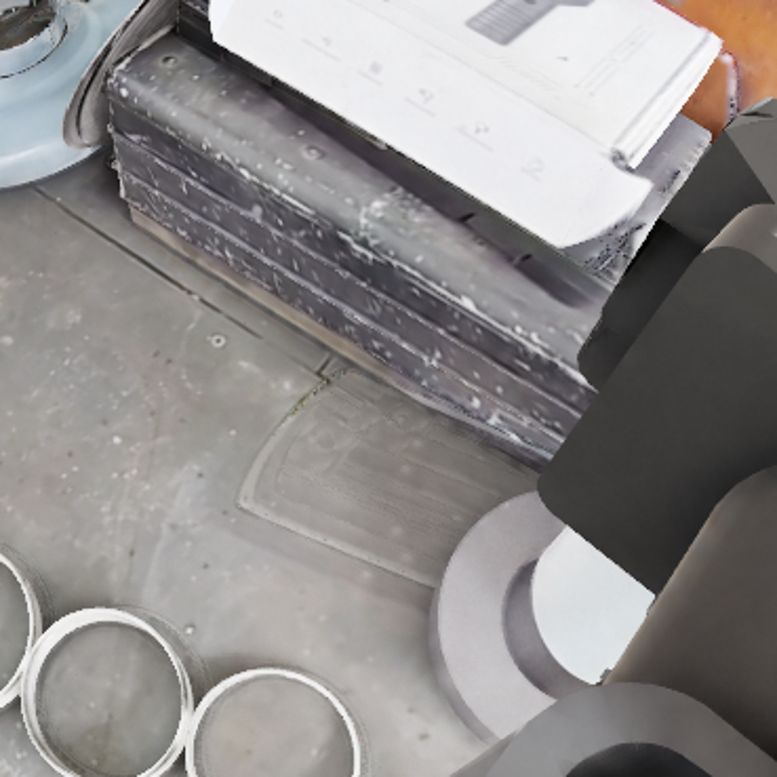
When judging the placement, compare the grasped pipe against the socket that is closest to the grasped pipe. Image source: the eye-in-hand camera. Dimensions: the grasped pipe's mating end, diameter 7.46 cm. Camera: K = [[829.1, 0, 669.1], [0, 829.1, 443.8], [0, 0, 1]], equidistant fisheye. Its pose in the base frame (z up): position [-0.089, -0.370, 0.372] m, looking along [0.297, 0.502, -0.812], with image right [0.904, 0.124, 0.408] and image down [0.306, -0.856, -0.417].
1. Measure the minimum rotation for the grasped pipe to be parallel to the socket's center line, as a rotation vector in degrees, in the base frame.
[2, -1, 0]

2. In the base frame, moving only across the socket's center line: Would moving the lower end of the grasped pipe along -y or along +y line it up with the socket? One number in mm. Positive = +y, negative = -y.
-8.4

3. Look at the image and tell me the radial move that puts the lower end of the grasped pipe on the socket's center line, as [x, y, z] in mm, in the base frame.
[-8.2, -8.4, 0.0]

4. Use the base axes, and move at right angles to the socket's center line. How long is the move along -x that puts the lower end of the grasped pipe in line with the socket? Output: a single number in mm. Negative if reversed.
+8.2

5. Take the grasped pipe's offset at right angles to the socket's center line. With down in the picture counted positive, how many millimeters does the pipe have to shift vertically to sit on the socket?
7.2 mm

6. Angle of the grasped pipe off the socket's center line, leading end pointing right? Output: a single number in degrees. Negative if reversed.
-1

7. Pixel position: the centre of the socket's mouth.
(583, 622)

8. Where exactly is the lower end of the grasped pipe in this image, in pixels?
(608, 606)

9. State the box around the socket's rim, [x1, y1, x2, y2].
[501, 542, 659, 706]

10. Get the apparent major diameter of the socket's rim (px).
168

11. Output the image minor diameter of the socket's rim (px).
153

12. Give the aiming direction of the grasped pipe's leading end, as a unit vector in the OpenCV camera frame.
[-0.43, 0.45, 0.79]

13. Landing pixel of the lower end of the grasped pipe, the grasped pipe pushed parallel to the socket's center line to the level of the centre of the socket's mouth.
(603, 609)

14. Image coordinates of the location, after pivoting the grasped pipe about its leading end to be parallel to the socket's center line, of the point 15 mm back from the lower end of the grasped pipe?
(620, 597)
